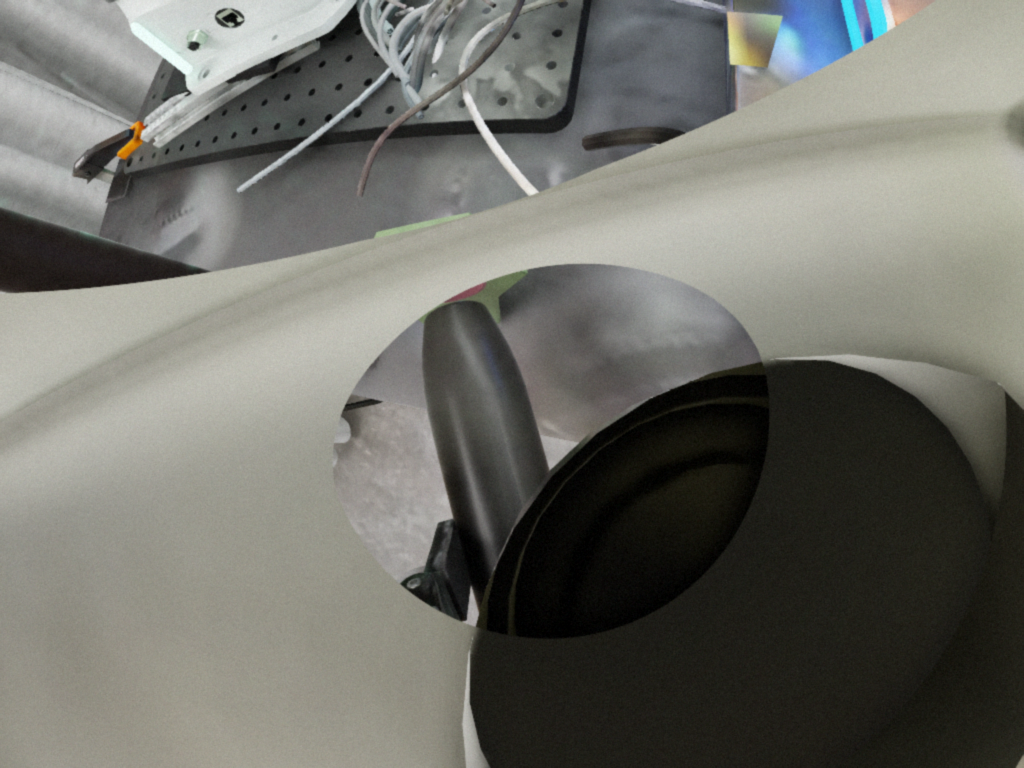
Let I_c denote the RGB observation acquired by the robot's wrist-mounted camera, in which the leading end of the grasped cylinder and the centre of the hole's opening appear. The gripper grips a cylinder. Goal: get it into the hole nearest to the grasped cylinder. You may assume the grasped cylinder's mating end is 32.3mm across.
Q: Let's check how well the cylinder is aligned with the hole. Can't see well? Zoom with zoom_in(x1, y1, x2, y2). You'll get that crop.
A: zoom_in(250, 220, 690, 660)
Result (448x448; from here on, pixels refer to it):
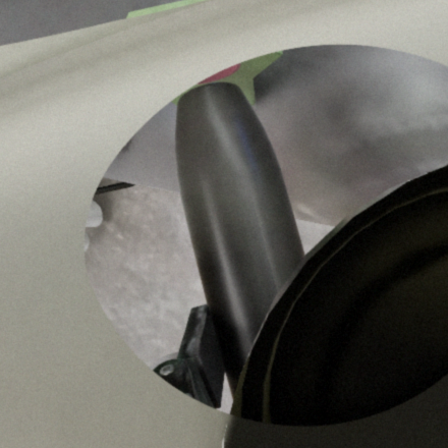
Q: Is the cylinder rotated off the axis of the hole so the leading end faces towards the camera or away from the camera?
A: Away
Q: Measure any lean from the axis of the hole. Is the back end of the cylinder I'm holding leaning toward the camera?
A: Yes.
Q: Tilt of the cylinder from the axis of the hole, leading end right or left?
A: Left
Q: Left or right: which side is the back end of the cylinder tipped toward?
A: Right
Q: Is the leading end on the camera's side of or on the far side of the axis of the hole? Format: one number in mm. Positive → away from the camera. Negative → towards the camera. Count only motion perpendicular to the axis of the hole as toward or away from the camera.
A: -1.8
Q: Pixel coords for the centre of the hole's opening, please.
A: [196, 71]
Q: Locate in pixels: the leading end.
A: [208, 93]
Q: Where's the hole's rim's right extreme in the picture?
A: [238, 65]
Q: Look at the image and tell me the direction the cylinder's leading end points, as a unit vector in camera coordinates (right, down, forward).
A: [-0.26, -0.95, 0.19]
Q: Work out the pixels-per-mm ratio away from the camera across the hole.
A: 0.8
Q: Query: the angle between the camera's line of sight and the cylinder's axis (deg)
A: 70
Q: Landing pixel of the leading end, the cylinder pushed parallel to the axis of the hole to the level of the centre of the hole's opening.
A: [204, 68]
